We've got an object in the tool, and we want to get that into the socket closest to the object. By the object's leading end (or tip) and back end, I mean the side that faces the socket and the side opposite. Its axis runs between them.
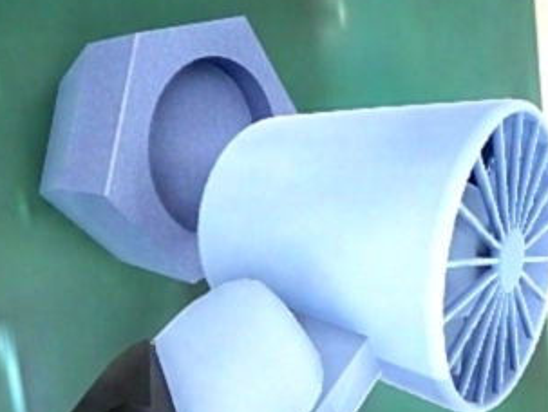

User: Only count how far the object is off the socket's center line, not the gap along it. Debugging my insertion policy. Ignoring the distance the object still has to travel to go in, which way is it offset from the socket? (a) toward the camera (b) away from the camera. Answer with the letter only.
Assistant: a
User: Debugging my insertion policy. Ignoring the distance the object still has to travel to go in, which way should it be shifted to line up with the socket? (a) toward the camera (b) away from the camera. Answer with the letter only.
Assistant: b
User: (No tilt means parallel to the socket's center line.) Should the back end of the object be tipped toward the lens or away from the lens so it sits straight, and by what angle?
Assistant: Away from the lens, 5°
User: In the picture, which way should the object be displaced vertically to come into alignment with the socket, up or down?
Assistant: Up
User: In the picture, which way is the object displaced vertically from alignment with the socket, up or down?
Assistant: Down
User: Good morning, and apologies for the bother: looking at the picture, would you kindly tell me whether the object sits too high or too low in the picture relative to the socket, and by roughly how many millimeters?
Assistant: Too low, by 19 mm
